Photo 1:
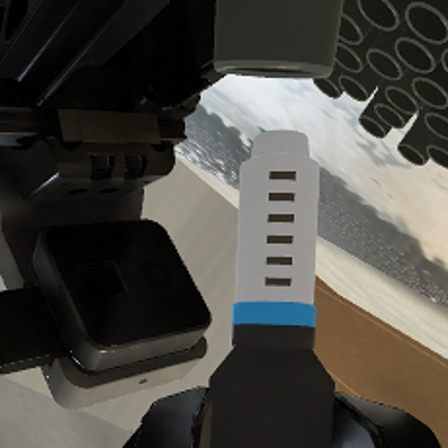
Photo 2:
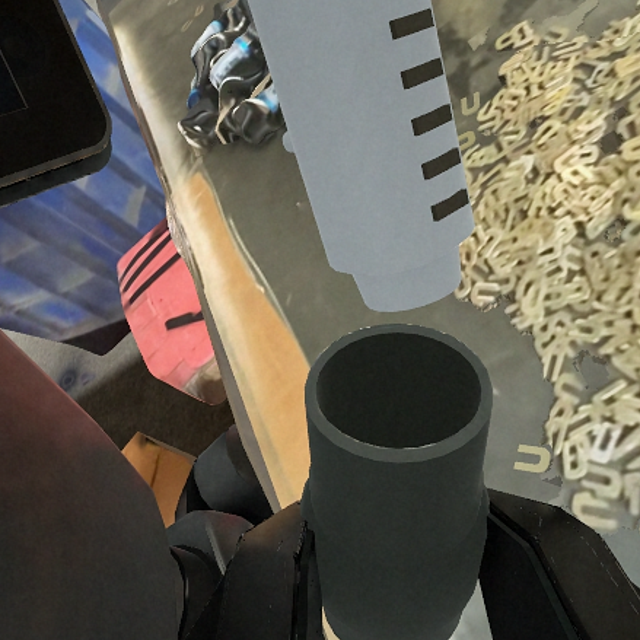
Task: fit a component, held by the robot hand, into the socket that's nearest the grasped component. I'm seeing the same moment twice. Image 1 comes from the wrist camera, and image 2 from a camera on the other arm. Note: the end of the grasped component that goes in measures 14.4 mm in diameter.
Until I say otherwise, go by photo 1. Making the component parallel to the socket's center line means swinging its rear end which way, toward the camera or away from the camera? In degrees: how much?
21° away
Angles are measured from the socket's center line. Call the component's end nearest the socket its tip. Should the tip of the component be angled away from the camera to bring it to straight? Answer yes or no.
no
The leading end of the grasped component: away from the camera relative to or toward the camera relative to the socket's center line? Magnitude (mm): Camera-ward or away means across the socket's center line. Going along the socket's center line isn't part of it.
0.4 mm toward
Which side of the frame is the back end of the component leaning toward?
Right
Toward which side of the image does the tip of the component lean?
Left
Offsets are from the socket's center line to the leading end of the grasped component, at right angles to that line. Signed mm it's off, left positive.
-2.7 mm
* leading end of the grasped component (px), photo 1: (280, 140)
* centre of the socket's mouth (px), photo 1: (272, 72)
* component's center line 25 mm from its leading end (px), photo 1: (275, 277)
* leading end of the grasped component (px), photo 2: (412, 289)
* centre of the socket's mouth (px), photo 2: (398, 382)
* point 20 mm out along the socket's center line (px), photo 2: (400, 222)
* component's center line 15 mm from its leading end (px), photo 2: (374, 138)
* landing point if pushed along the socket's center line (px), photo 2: (410, 367)
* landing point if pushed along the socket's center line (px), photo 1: (287, 73)
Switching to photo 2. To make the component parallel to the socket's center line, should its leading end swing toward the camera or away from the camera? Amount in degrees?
16° away
